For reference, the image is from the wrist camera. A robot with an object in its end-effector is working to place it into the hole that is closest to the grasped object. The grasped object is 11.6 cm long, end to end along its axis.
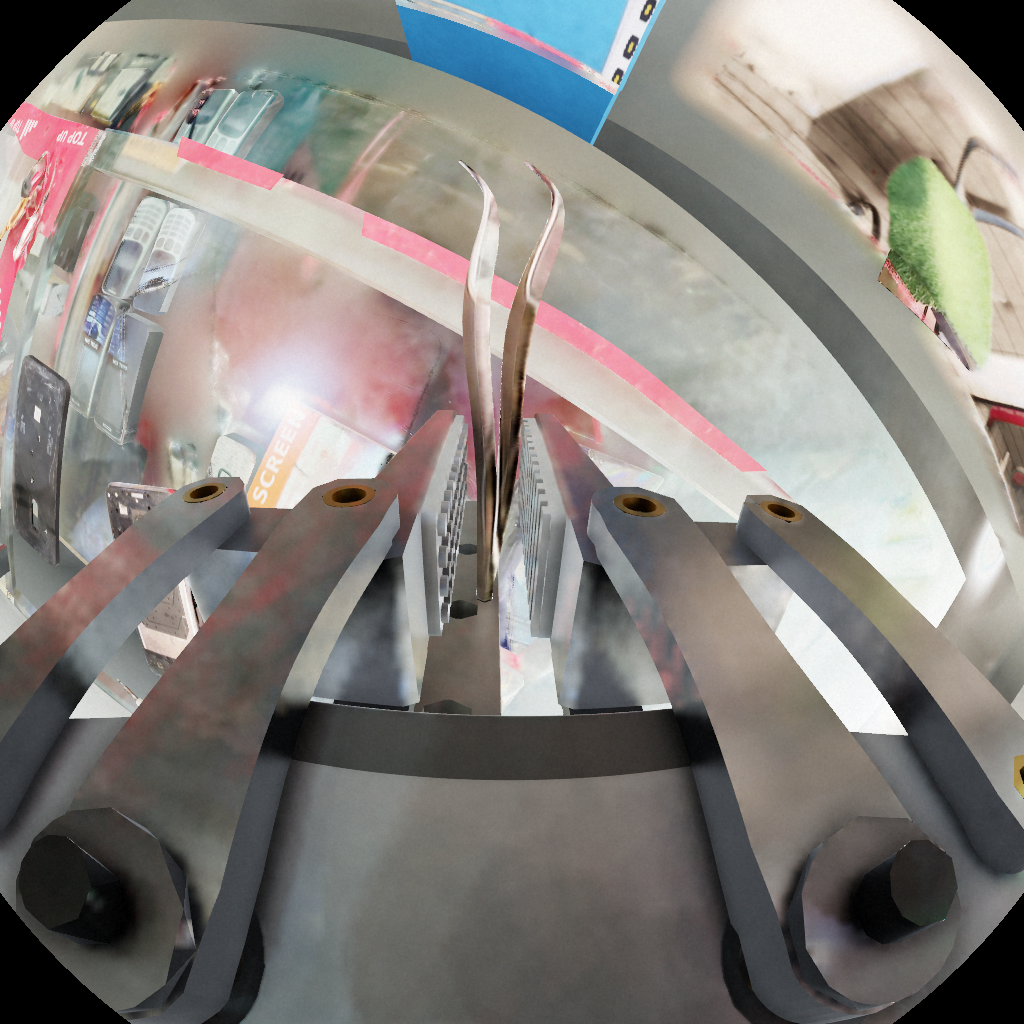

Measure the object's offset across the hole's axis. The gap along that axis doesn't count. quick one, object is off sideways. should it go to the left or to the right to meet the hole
to the left

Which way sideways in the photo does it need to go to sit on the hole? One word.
left

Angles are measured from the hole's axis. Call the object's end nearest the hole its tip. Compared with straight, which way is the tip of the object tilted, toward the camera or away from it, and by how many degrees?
Away from the camera, 10°

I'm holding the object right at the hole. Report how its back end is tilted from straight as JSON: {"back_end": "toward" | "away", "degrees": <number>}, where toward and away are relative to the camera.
{"back_end": "toward", "degrees": 10}

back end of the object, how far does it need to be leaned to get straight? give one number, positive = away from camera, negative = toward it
+10°

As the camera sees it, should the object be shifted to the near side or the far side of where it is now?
the near side

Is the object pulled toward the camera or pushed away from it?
pushed
